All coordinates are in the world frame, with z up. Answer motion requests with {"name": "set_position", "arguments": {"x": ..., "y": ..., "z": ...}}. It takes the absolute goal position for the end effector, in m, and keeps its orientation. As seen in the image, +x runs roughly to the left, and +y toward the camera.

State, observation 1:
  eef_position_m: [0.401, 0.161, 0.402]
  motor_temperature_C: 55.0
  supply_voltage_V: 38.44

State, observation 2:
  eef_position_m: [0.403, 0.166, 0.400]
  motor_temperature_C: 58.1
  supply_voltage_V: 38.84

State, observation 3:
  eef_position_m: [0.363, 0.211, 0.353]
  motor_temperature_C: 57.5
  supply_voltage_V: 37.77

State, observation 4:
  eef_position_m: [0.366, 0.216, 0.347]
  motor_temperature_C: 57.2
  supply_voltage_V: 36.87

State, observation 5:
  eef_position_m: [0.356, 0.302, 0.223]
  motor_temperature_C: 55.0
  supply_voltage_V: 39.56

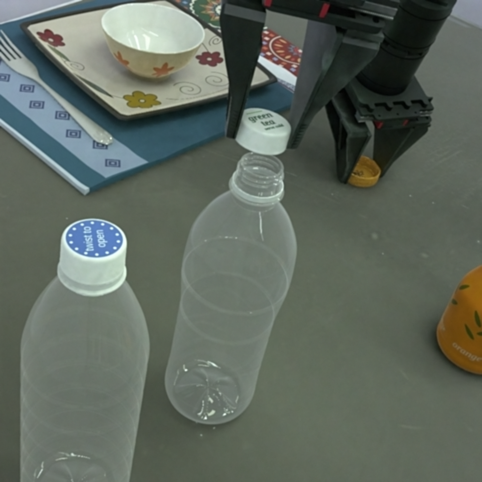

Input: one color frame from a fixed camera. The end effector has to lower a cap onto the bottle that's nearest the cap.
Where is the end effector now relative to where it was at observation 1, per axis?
[-0.045, 0.141, -0.179]
